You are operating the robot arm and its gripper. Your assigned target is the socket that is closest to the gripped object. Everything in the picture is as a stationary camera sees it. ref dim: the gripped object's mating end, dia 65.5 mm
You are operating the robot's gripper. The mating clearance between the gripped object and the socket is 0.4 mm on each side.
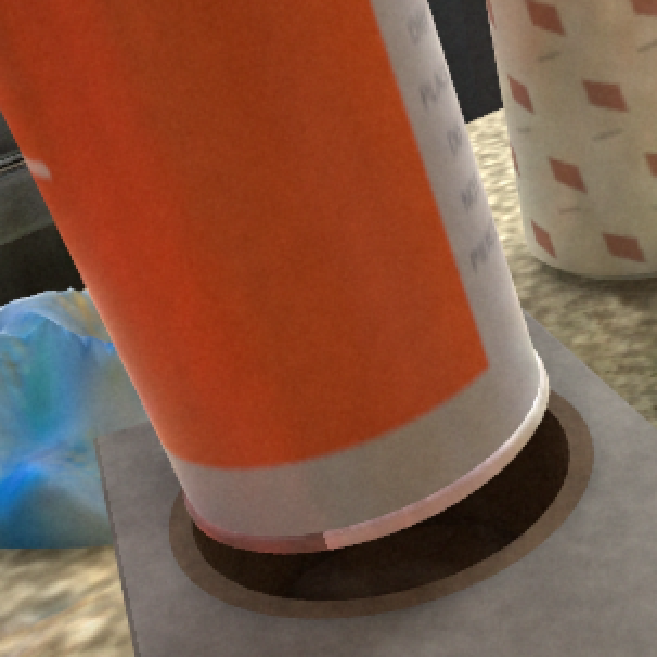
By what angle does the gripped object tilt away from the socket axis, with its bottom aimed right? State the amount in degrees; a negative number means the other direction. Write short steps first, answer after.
Bottom at (366, 434)
50 mm back along its center line: (263, 170)
If it were straight, that would be at (297, 163)
The difference has a component of 35.4 px left
At about 6.48 px/mm, that's 35.4 / 6.48 = 5.5 mm
Its back end leans asin(5.5 / 50) = 6° that way, so its bottom points right
So: 6

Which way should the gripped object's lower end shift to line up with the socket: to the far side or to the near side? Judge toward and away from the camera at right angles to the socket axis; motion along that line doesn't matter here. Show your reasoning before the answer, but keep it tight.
Bottom at (366, 434), socket at (378, 474)
Gap along the axis ≈ 6.5 mm
Pushed straight in, it lands at (374, 465)
Its miss has a component of 9.2 px to the far side
Scale that way ≈ 3.06 px/mm
Offset = 9.2 / 3.06 = 3.0 mm
So: near side

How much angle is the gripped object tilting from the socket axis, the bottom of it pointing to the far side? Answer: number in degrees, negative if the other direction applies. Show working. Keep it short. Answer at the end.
If it were straight, the gripped object would be seen about 60° from end-on
It's seen about 62° from end-on
Its back end leans 62 - 60 = 2° to the far side, so its bottom points to the near side
So: -2

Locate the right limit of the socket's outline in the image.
(562, 427)

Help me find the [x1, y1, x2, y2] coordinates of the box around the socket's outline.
[191, 376, 569, 600]

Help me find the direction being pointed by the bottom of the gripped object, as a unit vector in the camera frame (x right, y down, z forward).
[0.31, 0.84, 0.44]

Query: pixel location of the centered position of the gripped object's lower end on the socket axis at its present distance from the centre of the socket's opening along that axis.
(370, 443)
